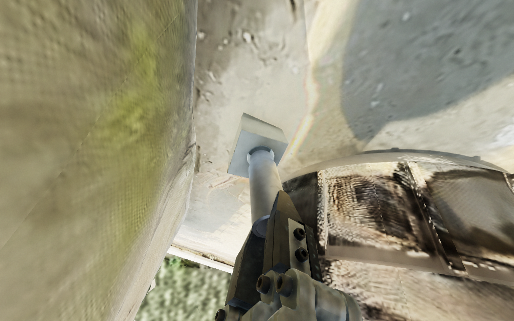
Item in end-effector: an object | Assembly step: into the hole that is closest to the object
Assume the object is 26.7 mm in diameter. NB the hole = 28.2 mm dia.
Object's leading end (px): x=261, y=159
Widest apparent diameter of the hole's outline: 27 px
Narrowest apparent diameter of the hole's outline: 23 px
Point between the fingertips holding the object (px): x=272, y=203
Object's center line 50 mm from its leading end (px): x=267, y=195
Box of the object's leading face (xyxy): [249, 150, 272, 169]
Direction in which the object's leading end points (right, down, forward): [-0.07, -0.56, 0.82]
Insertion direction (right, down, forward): [-0.07, -0.55, 0.84]
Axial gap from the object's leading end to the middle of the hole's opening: 1.3 mm
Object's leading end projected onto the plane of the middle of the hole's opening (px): x=260, y=159
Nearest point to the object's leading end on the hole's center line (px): x=260, y=158
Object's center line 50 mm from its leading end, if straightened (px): x=266, y=194
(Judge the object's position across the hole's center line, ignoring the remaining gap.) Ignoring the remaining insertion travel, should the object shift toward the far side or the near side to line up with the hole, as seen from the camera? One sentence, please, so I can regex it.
It should shift toward the near side.
